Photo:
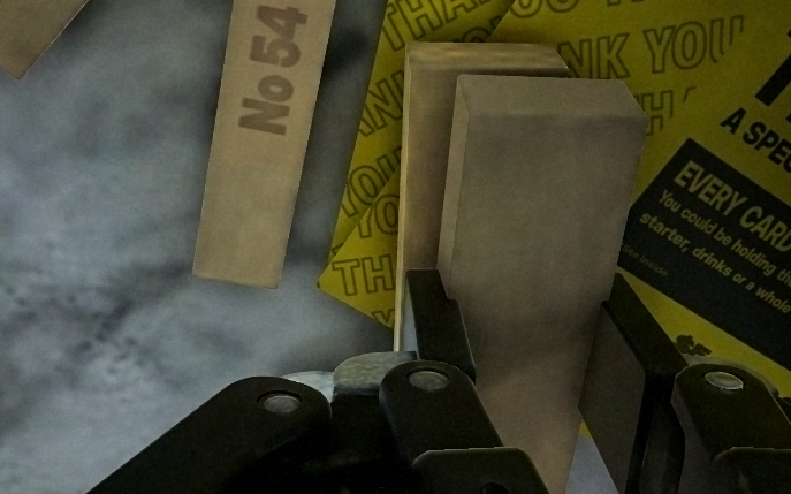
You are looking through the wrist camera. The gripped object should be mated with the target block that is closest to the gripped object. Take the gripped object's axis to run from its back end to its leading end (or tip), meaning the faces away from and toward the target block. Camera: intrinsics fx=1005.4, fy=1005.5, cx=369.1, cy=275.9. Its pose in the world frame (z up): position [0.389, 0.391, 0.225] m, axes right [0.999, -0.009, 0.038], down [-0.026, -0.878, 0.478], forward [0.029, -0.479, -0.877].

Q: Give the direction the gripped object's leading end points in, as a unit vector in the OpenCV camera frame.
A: [-0.04, -0.54, 0.84]

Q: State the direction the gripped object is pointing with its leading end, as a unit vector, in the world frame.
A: [-0.01, 0.08, -1.00]

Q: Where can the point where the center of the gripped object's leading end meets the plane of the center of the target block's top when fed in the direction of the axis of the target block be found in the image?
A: [502, 269]

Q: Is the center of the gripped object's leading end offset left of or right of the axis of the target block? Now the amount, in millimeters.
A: right, 5 mm

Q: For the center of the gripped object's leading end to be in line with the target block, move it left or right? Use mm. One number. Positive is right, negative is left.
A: -5

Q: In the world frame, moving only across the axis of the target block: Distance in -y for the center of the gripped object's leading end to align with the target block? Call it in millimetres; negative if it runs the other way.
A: 1

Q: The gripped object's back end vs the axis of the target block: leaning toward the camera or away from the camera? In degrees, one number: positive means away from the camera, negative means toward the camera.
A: 4.2

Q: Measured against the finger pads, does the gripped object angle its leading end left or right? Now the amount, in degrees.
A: left, 0.5°

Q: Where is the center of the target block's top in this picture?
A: [474, 277]

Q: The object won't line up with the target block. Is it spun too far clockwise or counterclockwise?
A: It's spun 1.8° too far clockwise.

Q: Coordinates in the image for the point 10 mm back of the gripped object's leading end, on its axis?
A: [517, 320]

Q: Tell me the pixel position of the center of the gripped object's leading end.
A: [507, 286]

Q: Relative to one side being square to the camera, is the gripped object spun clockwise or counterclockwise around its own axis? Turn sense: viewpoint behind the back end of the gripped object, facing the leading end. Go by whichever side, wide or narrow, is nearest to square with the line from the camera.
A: clockwise

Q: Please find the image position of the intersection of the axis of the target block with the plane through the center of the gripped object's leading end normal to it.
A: [478, 294]

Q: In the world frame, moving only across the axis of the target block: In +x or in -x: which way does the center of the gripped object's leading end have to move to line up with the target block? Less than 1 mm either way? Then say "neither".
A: -x

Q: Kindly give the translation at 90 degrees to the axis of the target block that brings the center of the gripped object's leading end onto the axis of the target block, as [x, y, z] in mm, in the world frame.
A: [-4.9, -1.4, 0.0]

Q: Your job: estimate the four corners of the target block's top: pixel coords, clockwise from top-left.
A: [409, 64], [573, 66], [526, 449], [393, 450]
